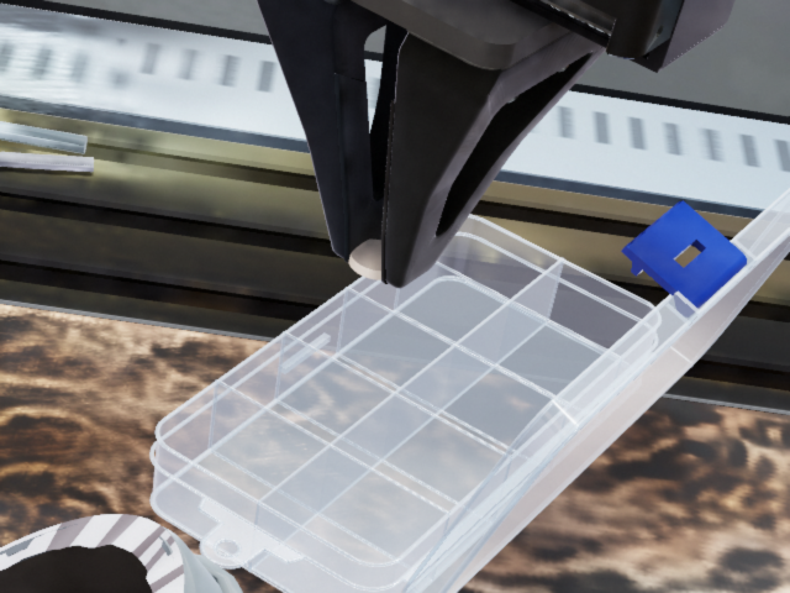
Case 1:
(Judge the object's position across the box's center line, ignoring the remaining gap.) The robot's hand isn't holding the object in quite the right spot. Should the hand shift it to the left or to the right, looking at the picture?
It should shift it to the right.
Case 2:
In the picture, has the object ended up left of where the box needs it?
Yes
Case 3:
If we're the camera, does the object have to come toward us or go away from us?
away from us
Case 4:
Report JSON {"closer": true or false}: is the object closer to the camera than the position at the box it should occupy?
{"closer": true}
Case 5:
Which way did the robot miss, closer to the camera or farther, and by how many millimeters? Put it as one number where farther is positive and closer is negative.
-5.6 mm
